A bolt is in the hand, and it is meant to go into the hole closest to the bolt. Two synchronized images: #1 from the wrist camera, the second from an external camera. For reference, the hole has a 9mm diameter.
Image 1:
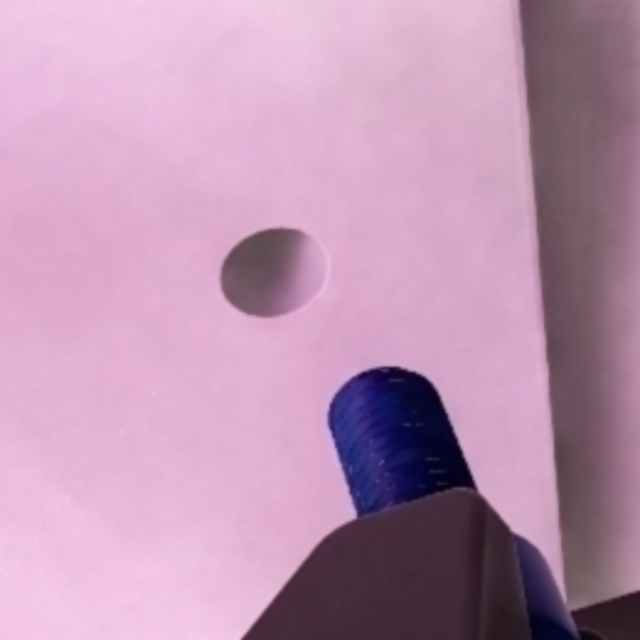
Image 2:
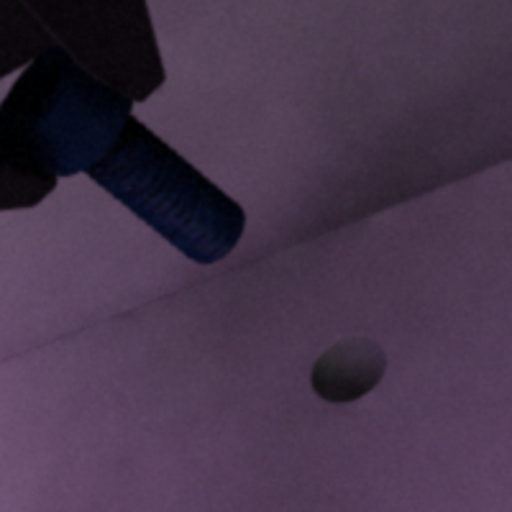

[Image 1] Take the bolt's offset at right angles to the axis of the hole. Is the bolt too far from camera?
No
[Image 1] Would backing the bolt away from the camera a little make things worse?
No
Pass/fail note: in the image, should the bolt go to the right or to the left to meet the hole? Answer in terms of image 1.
To the left
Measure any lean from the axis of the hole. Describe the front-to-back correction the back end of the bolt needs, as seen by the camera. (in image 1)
Leaning away from the camera
